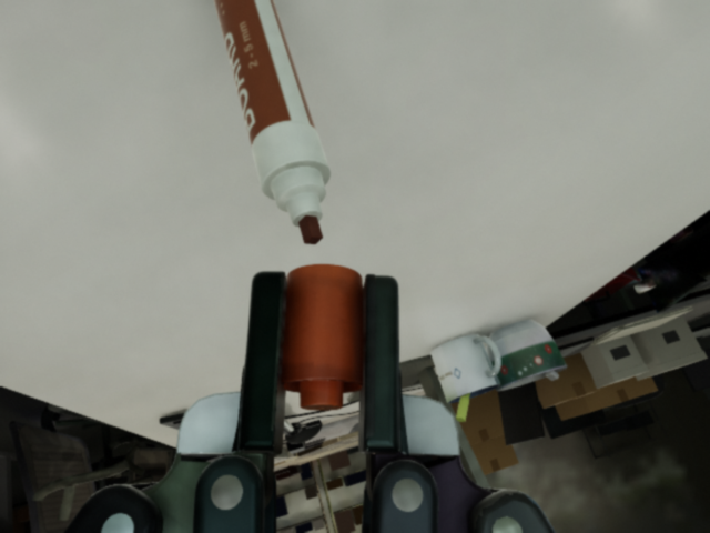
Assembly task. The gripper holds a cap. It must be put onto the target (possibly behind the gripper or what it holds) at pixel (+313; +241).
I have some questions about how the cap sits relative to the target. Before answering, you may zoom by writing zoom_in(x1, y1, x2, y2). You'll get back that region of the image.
zoom_in(250, 200, 450, 400)
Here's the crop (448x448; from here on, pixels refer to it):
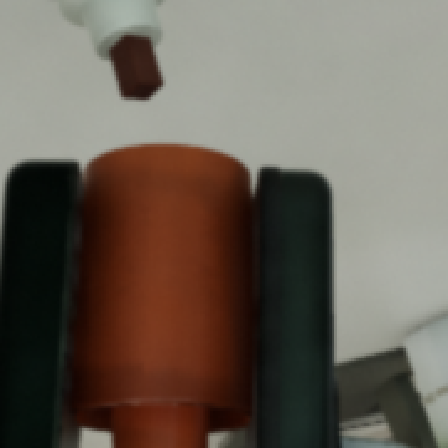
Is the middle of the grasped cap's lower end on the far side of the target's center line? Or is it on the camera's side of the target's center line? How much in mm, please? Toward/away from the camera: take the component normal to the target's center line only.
Far side, 4 mm
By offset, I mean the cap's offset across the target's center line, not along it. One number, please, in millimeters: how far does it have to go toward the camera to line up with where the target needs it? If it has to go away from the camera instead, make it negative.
+4 mm
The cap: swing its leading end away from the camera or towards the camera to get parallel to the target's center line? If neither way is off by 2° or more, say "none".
none
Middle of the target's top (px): (143, 92)
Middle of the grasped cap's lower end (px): (167, 175)
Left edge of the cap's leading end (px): (83, 177)
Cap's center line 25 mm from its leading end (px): (161, 412)
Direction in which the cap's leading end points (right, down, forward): [0.00, -0.92, 0.39]
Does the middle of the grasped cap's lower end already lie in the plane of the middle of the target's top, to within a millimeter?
No
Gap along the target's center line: 8 mm
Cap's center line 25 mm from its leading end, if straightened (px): (232, 401)
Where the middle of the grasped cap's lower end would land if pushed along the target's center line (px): (147, 106)
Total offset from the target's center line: 4 mm
